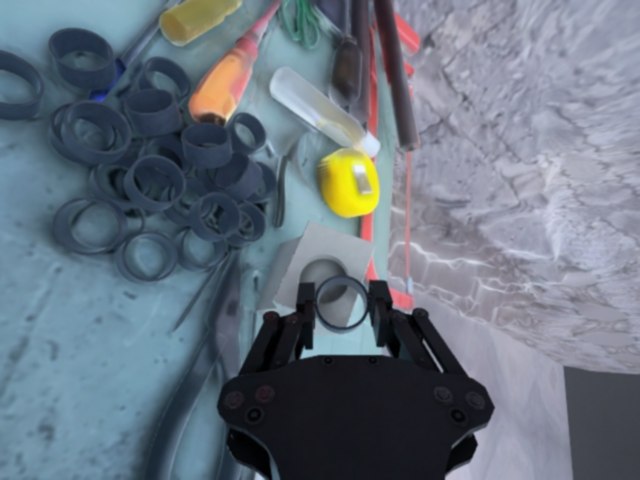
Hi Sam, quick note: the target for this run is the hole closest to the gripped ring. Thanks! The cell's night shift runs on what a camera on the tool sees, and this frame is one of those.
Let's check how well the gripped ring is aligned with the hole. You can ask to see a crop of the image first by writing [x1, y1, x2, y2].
[200, 220, 430, 450]
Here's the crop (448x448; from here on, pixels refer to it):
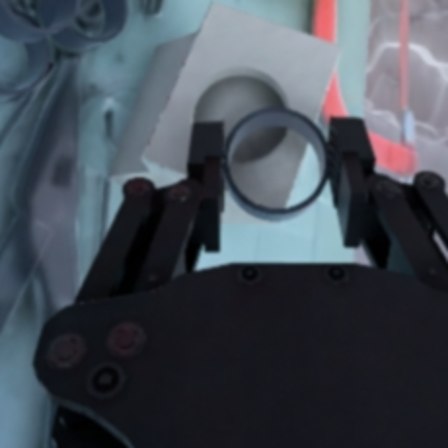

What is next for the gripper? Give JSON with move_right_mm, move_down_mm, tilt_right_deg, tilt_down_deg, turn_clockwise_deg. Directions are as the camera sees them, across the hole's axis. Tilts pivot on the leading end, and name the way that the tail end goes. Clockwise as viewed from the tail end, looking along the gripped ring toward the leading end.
{"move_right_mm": -9.9, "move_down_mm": -20.6, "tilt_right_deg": 0, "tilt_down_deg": 0, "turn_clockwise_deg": 0}

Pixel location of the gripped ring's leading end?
[274, 169]

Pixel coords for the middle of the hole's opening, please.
[240, 113]

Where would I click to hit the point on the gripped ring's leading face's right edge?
[324, 169]

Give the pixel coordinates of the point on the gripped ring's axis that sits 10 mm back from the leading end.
[275, 162]

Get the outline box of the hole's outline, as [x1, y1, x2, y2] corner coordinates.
[191, 66, 290, 162]

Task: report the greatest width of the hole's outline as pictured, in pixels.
99

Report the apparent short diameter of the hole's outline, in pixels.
95

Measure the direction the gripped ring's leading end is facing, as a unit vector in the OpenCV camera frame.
[0.02, 0.39, 0.92]

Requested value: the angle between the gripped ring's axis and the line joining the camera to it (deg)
12

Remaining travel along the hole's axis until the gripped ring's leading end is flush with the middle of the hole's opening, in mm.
12 mm

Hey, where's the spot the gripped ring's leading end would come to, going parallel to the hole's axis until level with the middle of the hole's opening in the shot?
[272, 177]

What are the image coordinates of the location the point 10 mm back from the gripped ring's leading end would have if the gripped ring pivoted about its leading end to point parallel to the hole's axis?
[276, 162]
